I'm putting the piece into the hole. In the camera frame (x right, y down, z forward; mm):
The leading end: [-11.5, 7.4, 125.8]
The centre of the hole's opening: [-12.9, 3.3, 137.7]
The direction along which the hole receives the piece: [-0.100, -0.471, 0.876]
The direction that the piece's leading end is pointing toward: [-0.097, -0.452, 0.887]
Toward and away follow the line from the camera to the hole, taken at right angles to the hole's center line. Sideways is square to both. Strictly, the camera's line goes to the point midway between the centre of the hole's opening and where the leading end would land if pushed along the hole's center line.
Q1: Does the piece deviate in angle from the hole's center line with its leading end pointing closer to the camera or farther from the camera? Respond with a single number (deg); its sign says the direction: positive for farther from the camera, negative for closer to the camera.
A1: 1
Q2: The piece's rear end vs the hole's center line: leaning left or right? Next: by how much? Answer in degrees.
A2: 0°
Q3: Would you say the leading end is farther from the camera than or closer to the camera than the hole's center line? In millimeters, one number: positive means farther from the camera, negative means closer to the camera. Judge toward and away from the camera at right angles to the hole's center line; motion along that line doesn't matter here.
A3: -2.1
